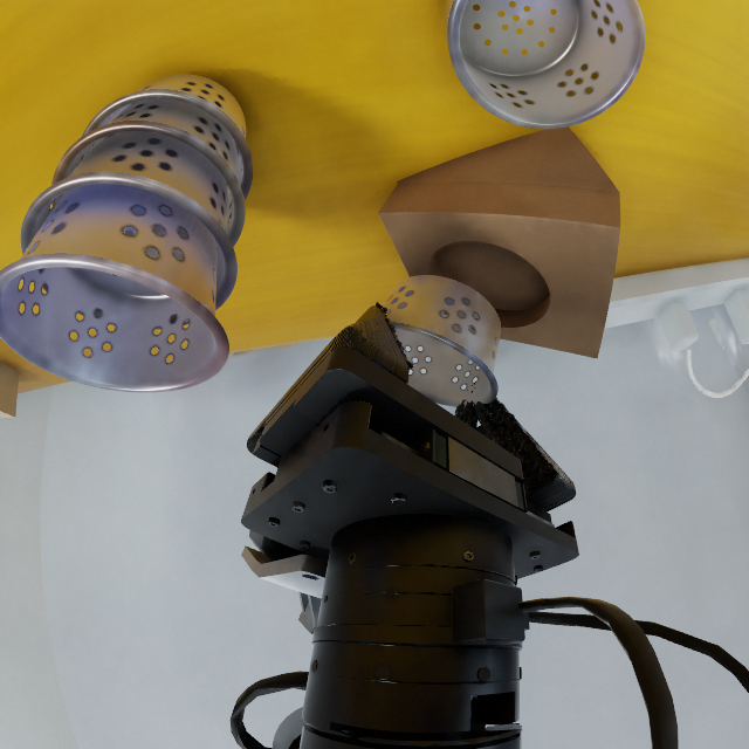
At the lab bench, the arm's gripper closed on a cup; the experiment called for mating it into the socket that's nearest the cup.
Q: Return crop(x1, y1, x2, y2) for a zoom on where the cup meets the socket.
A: crop(380, 170, 650, 440)
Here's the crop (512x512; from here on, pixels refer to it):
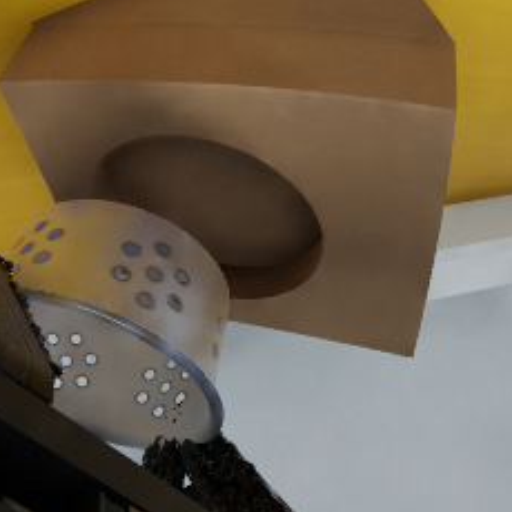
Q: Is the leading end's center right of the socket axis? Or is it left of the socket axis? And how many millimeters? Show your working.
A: Leading end at [125, 270], socket at [203, 226]
Gap along the axis ≈ 16.3 mm
Pushed straight in, it lands at [144, 226]
Its miss has a component of 55.1 px left
Scale that way ≈ 3.6 px/mm
Offset = 55.1 / 3.6 = 15.3 mm
Final answer: 15.3 mm left
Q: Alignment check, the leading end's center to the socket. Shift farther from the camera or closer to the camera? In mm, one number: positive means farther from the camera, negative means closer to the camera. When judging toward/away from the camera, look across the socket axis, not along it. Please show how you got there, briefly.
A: Leading end at [125, 270], socket at [203, 226]
Gap along the axis ≈ 16.3 mm
Pushed straight in, it lands at [144, 226]
Its miss has a component of 22.3 px farther from the camera
Scale that way ≈ 2.11 px/mm
Offset = 22.3 / 2.11 = 10.6 mm
Final answer: -10.6
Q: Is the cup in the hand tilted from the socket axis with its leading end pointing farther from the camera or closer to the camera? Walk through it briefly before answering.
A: Leading end at [125, 270]
30 mm back along its center line: [87, 362]
If it were straight, that would be at [86, 363]
The difference has a component of 1.2 px closer to the camera
At about 1.56 px/mm, that's 1.2 / 1.56 = 0.8 mm
Its rear end leans asin(0.8 / 30) = 2° that way, so its leading end points farther from the camera
Final answer: Farther
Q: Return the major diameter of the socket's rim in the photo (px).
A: 245
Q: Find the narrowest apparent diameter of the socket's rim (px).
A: 148
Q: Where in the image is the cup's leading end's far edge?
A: [109, 320]
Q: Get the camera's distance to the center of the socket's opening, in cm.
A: 19.2 cm
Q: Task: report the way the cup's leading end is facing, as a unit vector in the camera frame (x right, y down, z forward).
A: [0.40, -0.85, 0.34]
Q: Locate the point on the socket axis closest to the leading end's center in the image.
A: [186, 272]
